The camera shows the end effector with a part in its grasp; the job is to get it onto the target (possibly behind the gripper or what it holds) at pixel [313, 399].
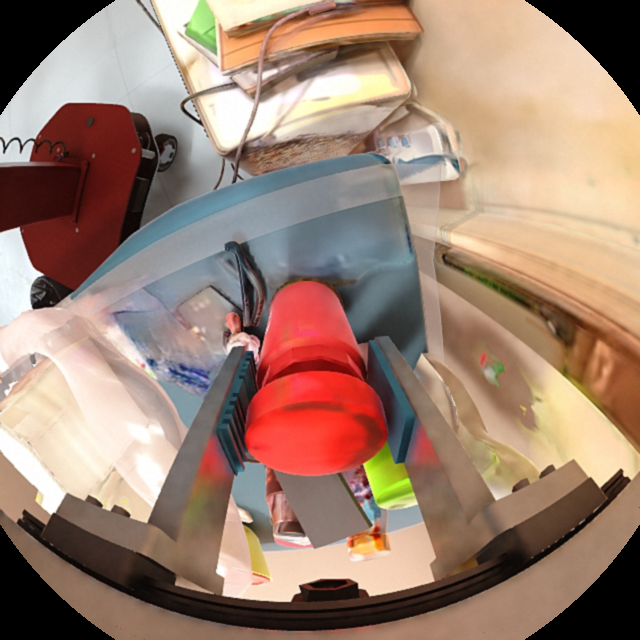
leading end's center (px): (315, 418)
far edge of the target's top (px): (317, 433)
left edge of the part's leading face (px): (249, 421)
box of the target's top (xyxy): [261, 355, 364, 433]
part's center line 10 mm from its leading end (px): (316, 442)
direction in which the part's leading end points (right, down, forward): [-0.06, -0.51, 0.86]
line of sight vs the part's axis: 53 degrees
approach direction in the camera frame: [-0.08, -0.42, 0.91]
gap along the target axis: 12 mm
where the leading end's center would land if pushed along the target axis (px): (313, 396)
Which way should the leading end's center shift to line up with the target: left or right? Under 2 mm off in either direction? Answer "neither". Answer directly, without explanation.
neither
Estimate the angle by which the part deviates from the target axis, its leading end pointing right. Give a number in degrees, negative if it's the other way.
+1
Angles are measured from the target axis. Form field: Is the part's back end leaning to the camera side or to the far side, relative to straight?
The back end leans 6° to the far side.
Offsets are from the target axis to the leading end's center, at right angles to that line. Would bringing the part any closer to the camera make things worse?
Yes
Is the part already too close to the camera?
Yes
